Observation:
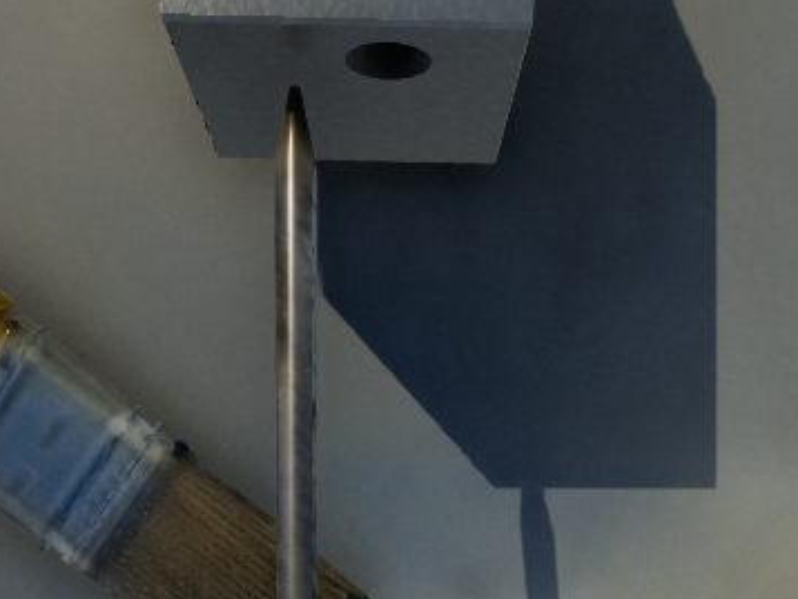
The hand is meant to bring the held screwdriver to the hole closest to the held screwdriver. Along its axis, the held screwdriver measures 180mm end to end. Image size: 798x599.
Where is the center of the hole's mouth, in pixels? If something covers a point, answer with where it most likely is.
(388, 61)

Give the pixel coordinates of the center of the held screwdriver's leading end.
(295, 87)

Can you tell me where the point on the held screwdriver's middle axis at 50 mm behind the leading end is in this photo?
(293, 569)

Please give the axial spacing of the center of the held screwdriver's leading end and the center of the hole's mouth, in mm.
2 mm

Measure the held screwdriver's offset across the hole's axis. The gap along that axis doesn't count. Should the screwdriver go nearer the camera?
Yes

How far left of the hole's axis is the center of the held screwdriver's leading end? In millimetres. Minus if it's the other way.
10

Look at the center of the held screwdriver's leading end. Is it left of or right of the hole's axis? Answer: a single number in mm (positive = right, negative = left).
-10
